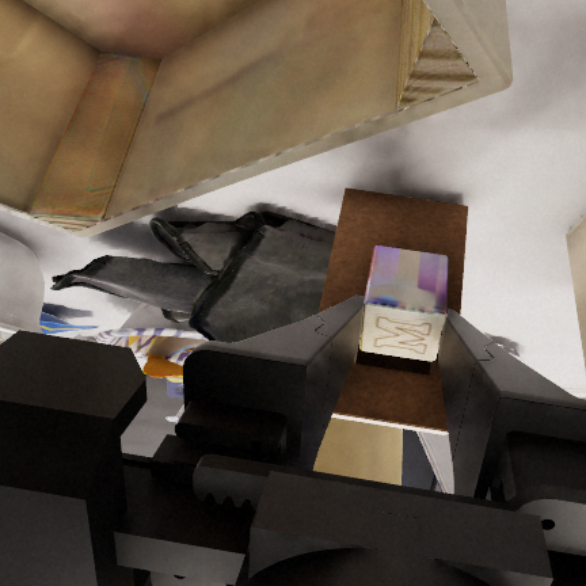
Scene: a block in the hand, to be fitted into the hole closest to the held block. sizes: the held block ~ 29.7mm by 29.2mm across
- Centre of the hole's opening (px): [398, 329]
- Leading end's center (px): [400, 325]
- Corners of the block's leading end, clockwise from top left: [369, 292], [437, 302], [434, 363], [358, 351]
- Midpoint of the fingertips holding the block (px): [408, 311]

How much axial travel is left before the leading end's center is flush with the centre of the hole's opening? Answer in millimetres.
Hard to tell from nearly end-on: roughly 0 to 22 mm. A side view would help.
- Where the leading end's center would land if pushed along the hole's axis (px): [399, 329]

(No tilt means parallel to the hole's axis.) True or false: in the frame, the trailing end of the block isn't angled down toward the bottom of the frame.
True

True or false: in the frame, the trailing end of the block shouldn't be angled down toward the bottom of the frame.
False

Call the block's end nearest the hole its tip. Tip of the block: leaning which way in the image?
Left

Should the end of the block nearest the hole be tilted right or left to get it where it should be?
right
